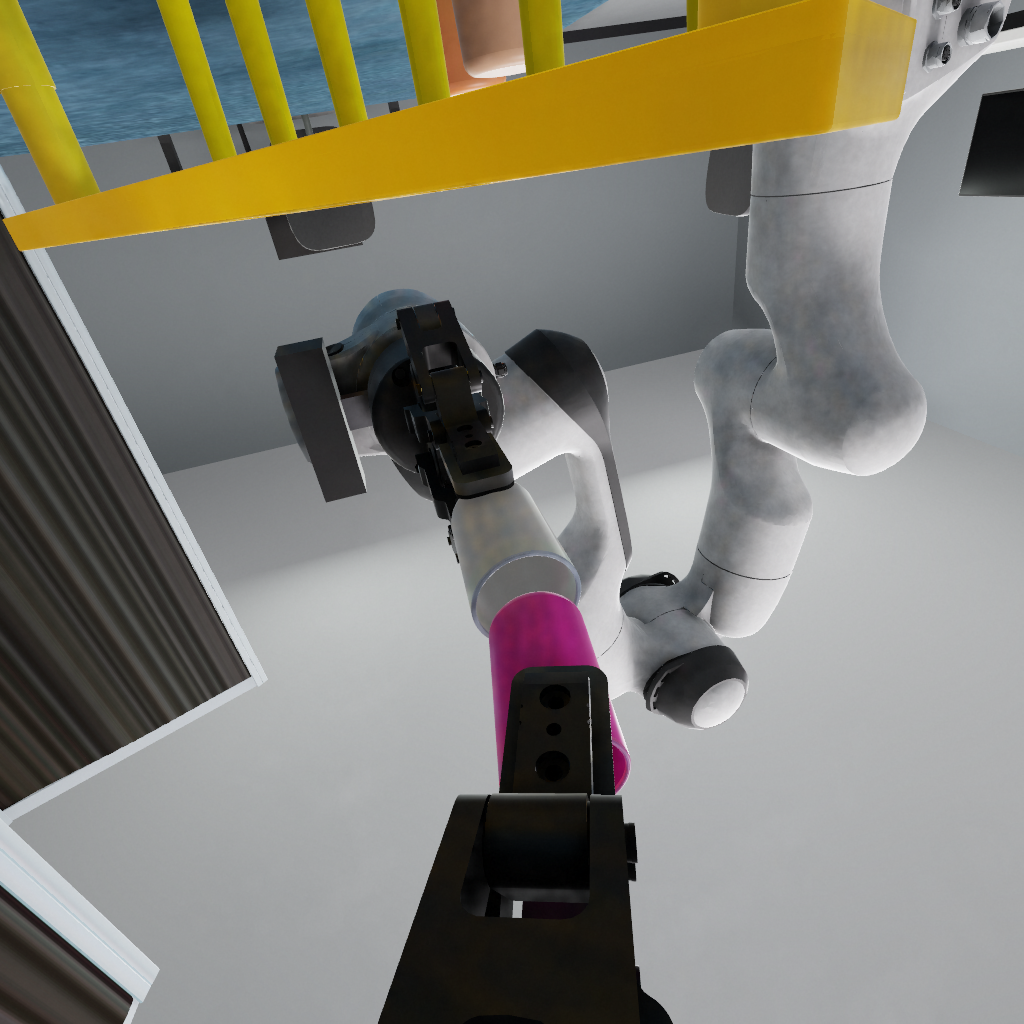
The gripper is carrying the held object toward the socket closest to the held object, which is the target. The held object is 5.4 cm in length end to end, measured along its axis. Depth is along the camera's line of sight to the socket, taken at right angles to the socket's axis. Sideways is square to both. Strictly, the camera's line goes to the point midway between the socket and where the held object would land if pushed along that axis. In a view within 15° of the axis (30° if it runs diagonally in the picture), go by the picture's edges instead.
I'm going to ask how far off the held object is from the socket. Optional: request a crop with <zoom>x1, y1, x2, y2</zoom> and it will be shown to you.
<zoom>460, 550, 680, 770</zoom>
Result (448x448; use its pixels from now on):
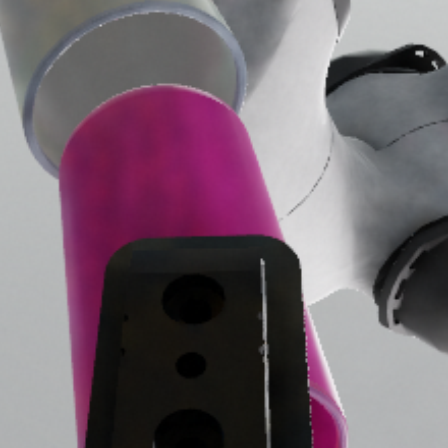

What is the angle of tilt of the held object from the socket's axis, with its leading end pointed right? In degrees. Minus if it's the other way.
7

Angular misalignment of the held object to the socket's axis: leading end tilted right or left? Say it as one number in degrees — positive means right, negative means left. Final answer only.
7

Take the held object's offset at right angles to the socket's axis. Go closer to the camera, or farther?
Closer.
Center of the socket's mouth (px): (138, 103)
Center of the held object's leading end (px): (151, 148)
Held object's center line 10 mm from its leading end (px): (164, 194)
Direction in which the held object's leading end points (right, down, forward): [-0.15, -0.51, 0.85]
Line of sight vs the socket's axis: 41°
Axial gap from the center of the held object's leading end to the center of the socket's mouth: 3 mm
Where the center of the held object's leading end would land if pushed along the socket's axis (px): (145, 135)
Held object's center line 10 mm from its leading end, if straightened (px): (171, 191)
